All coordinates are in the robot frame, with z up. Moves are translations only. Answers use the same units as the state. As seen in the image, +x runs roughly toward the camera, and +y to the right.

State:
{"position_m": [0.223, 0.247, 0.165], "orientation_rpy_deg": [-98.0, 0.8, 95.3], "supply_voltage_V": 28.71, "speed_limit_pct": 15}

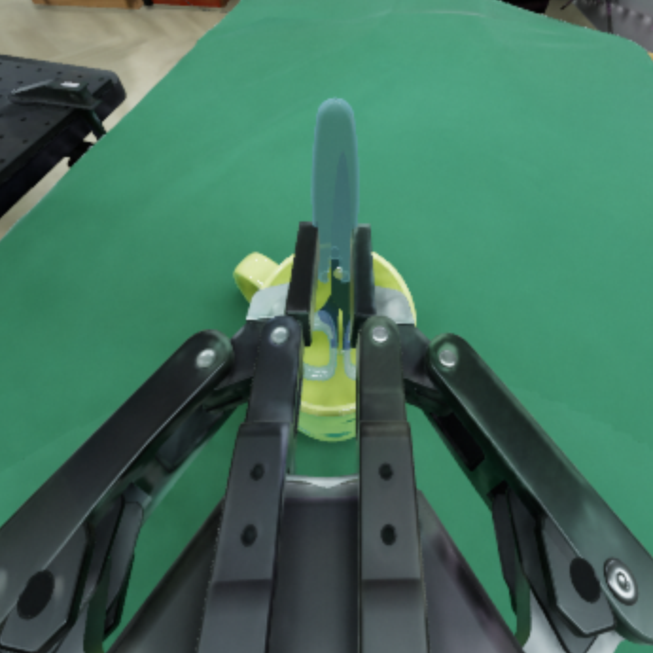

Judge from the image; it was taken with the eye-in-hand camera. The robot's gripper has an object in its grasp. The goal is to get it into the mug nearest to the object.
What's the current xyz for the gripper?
[0.223, 0.247, 0.165]

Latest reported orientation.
[-98.0, 0.8, 95.3]

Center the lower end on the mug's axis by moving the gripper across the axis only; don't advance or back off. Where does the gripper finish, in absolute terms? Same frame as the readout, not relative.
[0.231, 0.247, 0.165]

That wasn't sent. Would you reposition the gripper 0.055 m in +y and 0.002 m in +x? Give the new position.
[0.225, 0.302, 0.165]
